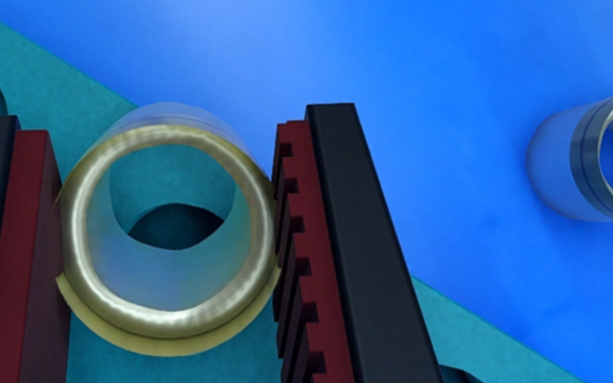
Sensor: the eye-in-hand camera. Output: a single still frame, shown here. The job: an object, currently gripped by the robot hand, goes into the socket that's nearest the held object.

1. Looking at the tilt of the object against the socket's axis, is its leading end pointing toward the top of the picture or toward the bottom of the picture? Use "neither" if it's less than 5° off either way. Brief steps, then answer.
Leading end at (171, 186)
30 mm back along its center line: (167, 242)
If it were straight, that would be at (150, 182)
The difference has a component of 60.0 px toward the bottom of the picture
At about 10.37 px/mm, that's 60.0 / 10.37 = 5.8 mm
Its tail end leans asin(5.8 / 30) = 11° that way, so its leading end points toward the top of the picture
Answer: up
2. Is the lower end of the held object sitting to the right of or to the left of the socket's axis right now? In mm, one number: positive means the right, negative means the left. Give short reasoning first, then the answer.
Leading end at (171, 186), socket at (178, 278)
Gap along the axis ≈ 17.8 mm
Pushed straight in, it lands at (179, 187)
Its miss has a component of 1.1 px to the right
Scale that way ≈ 6.27 px/mm
Offset = 1.1 / 6.27 = 0.2 mm
Answer: +0.2
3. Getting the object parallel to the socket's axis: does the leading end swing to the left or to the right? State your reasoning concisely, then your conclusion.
Leading end at (171, 186)
30 mm back along its center line: (167, 242)
If it were straight, that would be at (150, 182)
The difference has a component of 16.2 px to the right
At about 10.26 px/mm, that's 16.2 / 10.26 = 1.6 mm
Its tail end leans asin(1.6 / 30) = 3° that way, so its leading end points to the left
Answer: right
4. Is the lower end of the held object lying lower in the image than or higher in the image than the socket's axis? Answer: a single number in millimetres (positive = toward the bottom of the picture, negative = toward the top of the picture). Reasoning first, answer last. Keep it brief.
Leading end at (171, 186), socket at (178, 278)
Gap along the axis ≈ 17.8 mm
Pushed straight in, it lands at (179, 187)
Its miss has a component of 91.3 px toward the top of the picture
Scale that way ≈ 6.35 px/mm
Offset = 91.3 / 6.35 = 14.4 mm
Answer: -14.4
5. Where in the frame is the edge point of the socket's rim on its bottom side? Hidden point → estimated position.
(177, 356)
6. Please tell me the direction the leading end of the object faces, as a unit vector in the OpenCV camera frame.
[-0.01, -0.09, 1.00]
